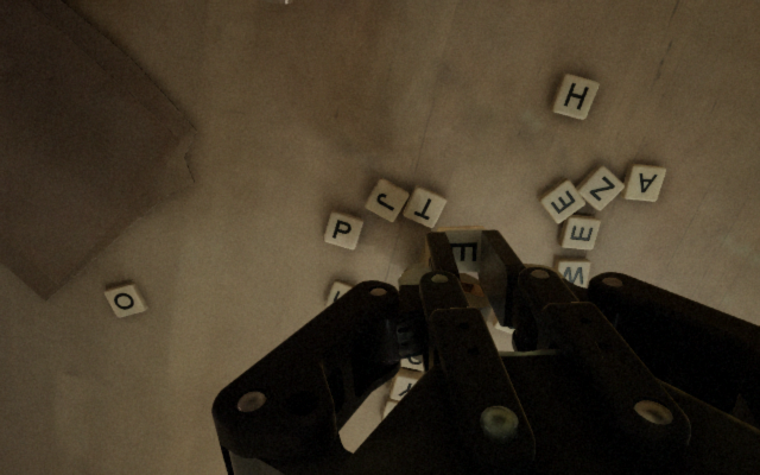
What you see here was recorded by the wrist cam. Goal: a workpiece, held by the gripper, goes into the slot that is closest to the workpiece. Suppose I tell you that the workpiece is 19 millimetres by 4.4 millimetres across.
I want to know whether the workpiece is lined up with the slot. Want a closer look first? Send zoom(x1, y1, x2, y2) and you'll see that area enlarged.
zoom(400, 210, 530, 340)
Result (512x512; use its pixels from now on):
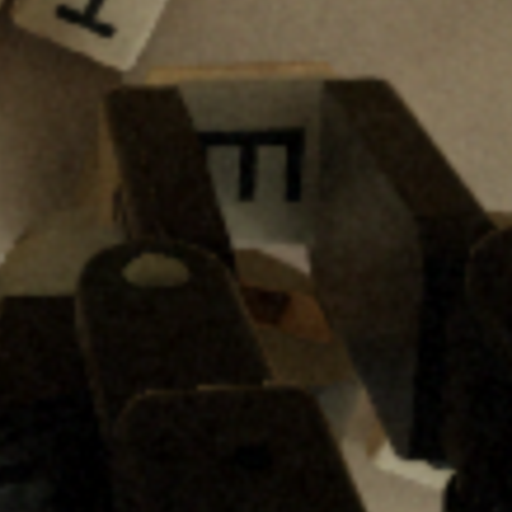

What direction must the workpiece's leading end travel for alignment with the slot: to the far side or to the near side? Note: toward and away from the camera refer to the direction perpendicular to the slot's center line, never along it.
far side

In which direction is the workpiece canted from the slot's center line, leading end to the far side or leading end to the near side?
far side

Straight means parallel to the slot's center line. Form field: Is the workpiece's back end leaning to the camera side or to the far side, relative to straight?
The back end leans 7° to the camera side.

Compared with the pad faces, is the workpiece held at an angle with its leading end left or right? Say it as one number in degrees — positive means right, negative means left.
0

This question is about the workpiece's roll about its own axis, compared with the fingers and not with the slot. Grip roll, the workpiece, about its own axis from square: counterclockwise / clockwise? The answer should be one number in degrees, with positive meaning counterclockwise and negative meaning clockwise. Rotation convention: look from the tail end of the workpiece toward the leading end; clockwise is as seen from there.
-2

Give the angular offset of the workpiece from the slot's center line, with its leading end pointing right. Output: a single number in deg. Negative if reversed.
+15
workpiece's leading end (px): (236,242)
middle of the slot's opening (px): (194,289)
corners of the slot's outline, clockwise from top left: (84,246), (291,294), (309,334), (92,284)
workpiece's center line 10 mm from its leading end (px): (239,153)
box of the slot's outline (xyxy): [84, 246, 309, 334]
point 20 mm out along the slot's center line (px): (250,125)
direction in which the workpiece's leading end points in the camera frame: [0.04, 0.93, 0.36]
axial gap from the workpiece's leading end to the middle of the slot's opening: 10.6 mm
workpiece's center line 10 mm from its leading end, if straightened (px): (266,154)
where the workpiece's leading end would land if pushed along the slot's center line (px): (206,332)
